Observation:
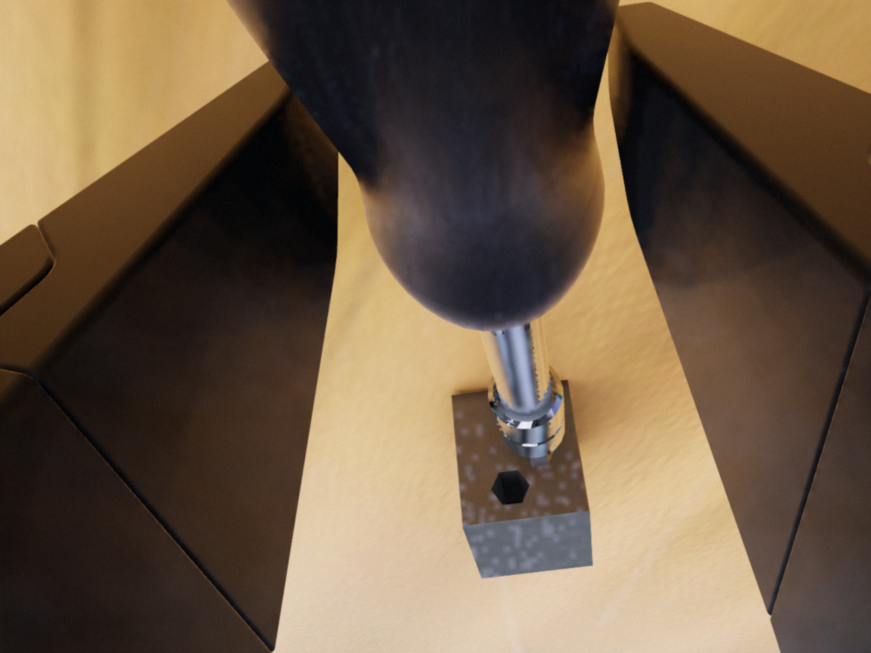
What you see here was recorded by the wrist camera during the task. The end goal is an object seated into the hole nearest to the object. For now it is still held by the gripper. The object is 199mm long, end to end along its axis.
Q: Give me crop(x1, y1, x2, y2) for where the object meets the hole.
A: crop(430, 340, 660, 570)
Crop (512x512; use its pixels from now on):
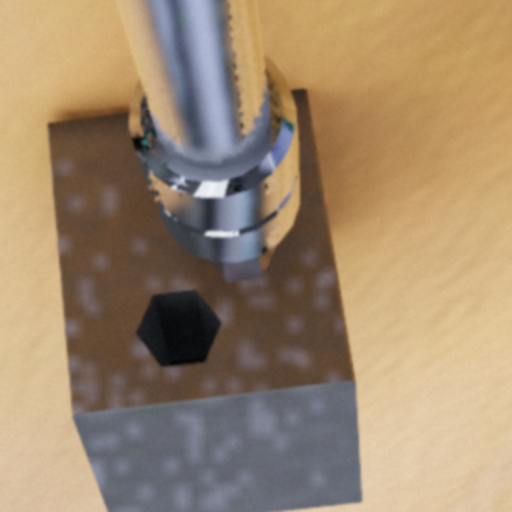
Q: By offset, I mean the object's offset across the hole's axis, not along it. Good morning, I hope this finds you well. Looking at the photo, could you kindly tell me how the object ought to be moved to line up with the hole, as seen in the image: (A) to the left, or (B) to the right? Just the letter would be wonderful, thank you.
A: A
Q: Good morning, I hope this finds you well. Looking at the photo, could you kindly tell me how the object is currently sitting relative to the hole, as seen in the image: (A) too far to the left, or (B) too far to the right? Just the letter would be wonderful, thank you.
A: B
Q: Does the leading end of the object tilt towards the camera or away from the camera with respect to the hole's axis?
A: Away
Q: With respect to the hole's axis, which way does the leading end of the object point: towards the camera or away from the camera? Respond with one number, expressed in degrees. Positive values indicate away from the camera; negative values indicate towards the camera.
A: 11
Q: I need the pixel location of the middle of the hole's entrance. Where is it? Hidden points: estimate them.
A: (178, 327)
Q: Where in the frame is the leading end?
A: (241, 252)
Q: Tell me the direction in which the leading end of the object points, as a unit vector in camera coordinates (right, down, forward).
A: [0.15, 0.36, 0.92]
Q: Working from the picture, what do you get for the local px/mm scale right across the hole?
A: 9.4
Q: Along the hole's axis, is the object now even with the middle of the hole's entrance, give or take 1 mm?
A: No
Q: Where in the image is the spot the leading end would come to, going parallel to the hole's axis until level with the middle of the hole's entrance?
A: (251, 317)
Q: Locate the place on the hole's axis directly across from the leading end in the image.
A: (163, 263)
